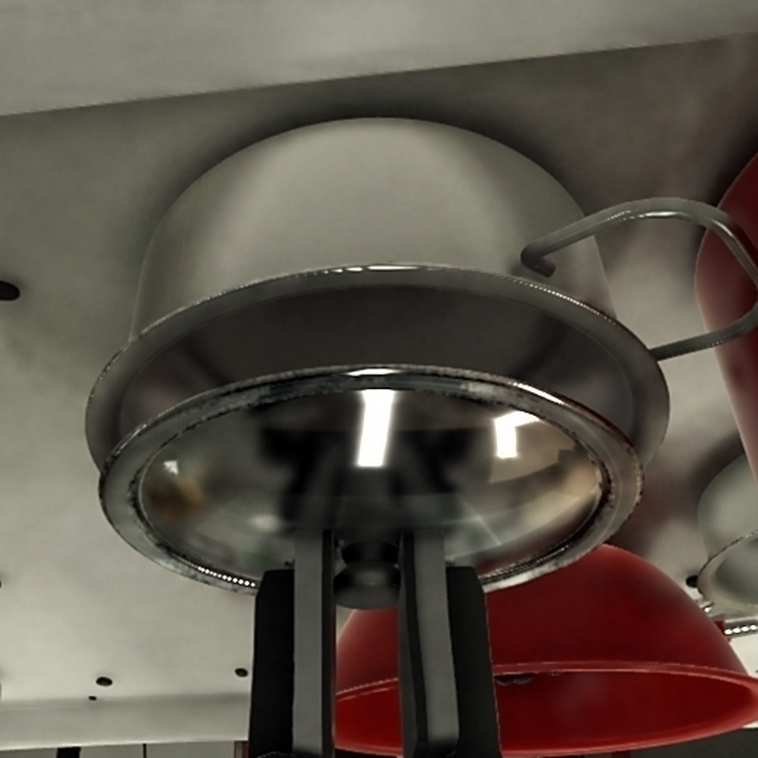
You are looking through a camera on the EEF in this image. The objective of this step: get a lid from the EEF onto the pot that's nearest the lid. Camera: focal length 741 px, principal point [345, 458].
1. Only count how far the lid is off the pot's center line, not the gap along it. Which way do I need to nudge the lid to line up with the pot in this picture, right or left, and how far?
Right, 1.5 mm

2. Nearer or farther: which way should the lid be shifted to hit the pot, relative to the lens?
Nearer

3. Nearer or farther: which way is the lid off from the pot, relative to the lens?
Farther
